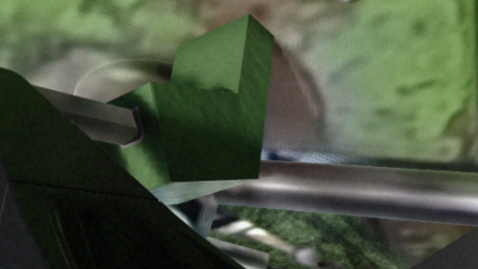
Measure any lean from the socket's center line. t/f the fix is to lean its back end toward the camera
true
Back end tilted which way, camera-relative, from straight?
Away from the camera.
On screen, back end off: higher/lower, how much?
Higher, 7°
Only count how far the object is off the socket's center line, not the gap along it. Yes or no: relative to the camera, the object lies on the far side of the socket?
No
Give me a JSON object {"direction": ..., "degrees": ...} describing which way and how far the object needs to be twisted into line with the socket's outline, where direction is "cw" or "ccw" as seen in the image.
{"direction": "cw", "degrees": 14}
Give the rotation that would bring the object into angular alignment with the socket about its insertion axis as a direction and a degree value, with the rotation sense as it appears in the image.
clockwise 14 deg
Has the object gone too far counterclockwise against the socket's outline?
Yes
